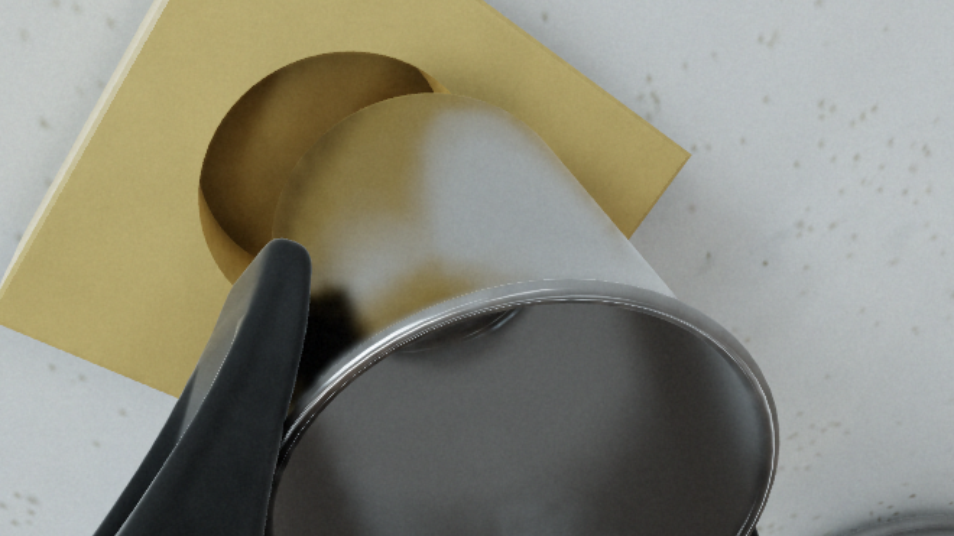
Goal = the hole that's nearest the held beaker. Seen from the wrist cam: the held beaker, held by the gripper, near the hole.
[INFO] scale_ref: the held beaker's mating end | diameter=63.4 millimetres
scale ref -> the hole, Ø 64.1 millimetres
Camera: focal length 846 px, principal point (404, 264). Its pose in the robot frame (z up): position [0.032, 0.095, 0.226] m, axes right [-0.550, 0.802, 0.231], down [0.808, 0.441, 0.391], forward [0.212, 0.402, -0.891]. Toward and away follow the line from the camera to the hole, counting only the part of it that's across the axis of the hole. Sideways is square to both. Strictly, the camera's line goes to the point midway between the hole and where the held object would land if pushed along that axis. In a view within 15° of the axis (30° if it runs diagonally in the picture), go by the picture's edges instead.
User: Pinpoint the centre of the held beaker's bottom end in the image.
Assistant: (421, 231)
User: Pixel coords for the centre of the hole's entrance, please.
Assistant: (348, 199)
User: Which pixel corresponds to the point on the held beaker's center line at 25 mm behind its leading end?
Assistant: (443, 293)
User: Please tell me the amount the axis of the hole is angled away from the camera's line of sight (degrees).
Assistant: 21
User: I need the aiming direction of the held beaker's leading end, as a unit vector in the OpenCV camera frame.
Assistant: [-0.15, -0.49, 0.86]
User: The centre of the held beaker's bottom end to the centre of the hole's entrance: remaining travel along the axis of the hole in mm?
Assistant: 14.1 mm
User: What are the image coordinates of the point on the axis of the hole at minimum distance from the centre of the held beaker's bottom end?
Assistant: (360, 221)
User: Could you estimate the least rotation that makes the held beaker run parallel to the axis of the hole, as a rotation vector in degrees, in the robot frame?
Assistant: [0, -8, 0]
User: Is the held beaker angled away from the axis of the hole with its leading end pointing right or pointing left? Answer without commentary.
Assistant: right
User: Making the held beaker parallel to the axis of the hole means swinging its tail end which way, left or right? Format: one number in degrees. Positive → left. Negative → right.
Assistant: -7
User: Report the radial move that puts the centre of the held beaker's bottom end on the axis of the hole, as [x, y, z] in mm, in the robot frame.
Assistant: [4.6, -12.6, 0.0]
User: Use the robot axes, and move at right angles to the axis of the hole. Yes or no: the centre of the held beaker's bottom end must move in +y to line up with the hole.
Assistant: no
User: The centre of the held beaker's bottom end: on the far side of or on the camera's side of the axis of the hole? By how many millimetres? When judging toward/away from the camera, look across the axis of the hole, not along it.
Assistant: 9.2 mm to the far side
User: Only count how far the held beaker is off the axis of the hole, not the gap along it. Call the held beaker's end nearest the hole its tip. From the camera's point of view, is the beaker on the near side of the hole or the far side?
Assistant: The far side.
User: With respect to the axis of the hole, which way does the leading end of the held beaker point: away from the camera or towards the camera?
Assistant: towards
